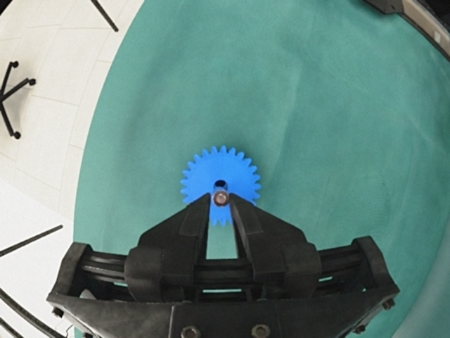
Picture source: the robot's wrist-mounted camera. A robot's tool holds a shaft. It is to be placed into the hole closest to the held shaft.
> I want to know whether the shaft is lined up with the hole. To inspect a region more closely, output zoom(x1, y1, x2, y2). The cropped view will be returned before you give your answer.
zoom(170, 140, 270, 240)
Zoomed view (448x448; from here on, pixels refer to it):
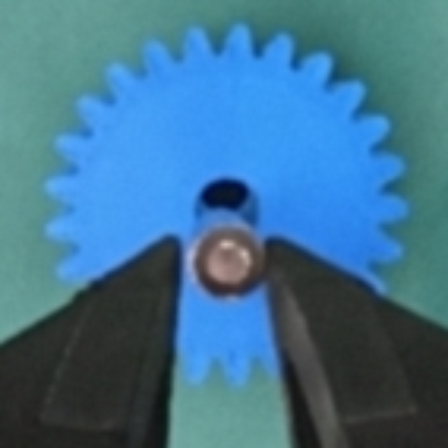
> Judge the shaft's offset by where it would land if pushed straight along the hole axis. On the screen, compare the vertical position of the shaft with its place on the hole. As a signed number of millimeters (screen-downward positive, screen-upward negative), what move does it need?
-3.9 mm
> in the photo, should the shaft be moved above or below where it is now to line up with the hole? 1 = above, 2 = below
1
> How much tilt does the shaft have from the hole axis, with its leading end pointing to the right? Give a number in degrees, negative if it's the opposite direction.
-1
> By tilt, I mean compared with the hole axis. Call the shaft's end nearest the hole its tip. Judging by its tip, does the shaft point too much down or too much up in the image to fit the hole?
down
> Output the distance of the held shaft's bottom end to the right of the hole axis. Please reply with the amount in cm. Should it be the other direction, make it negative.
-0.20
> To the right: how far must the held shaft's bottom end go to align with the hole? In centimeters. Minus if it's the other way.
0.20
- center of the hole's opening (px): [227, 209]
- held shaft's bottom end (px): [219, 238]
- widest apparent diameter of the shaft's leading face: 59 px
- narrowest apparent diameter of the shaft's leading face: 58 px
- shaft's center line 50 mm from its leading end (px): [228, 263]
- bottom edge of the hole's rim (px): [227, 240]
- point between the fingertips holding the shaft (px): [223, 251]
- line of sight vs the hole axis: 7°
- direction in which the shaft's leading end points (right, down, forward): [-0.05, 0.04, 1.00]
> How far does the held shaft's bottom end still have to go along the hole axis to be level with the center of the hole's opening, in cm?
Can't tell exactly when looking along the axis: roughly 0.20 to 2.40 cm. A look from the side would settle it.
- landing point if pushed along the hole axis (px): [218, 226]
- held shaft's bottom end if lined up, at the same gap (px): [229, 219]
